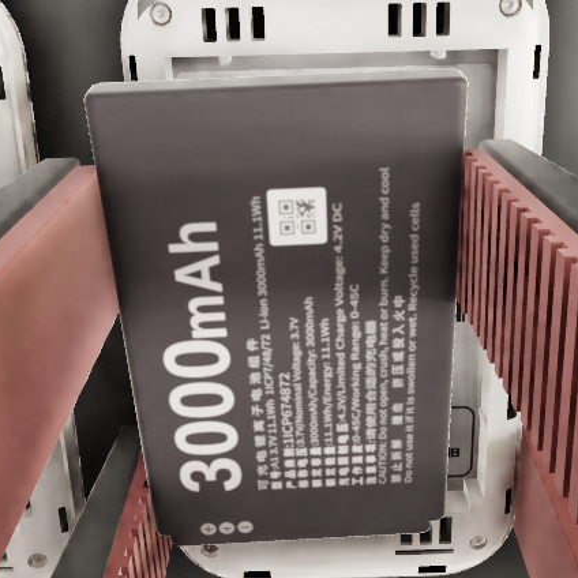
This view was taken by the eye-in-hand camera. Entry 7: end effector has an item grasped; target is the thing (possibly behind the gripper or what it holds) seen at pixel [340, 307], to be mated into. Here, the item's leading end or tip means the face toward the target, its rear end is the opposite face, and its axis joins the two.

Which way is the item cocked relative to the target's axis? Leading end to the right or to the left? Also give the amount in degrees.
1° left

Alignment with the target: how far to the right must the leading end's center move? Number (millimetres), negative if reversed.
+8

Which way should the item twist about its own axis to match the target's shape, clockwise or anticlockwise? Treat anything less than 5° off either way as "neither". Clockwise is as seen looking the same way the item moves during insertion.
neither

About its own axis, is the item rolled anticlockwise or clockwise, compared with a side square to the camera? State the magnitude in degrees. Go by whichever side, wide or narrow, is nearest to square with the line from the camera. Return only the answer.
1° anticlockwise

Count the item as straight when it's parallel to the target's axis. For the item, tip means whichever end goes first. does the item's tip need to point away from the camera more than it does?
yes

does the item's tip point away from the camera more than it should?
no
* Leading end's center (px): (290, 325)
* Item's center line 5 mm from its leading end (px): (291, 342)
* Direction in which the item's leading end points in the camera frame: [-0.05, -0.50, 0.87]
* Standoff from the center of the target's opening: 7 mm
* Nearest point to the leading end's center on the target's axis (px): (342, 322)
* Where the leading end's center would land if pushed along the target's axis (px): (290, 309)
